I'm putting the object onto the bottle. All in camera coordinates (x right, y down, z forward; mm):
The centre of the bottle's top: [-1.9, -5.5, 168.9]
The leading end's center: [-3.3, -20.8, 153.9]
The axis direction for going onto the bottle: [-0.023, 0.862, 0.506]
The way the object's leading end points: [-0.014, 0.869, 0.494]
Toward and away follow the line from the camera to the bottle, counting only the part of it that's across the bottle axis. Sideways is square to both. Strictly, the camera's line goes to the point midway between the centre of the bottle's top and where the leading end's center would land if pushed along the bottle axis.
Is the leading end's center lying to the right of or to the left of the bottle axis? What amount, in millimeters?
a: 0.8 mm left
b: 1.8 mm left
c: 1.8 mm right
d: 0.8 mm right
b
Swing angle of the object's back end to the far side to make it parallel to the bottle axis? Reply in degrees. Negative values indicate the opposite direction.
-0.8
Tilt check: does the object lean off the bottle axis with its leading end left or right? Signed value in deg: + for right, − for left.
0.5
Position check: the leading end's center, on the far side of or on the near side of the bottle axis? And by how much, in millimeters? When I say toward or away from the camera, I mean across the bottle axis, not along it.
5.2 mm to the near side
